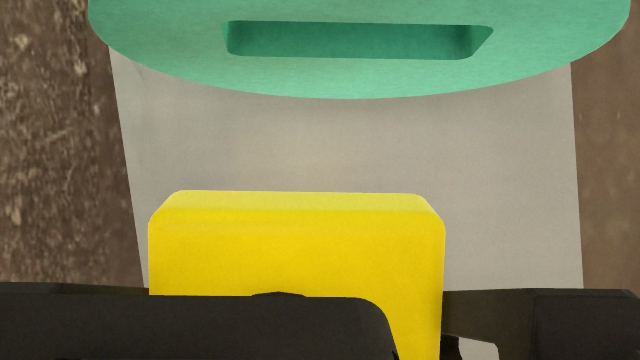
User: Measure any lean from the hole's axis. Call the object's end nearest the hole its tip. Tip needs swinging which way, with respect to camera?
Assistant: Away from the camera.
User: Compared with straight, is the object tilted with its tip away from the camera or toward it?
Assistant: It's tilted with its tip toward the camera.
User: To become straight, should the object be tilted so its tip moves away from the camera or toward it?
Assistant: It should be tilted so its tip moves away from the camera.
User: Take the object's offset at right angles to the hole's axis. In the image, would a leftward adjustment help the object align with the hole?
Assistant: No
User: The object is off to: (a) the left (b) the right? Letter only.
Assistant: a
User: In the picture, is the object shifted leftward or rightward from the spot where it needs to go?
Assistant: It's shifted leftward.
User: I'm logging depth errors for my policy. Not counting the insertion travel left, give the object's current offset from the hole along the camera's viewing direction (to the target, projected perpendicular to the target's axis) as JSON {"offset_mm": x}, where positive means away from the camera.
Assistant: {"offset_mm": -12.5}
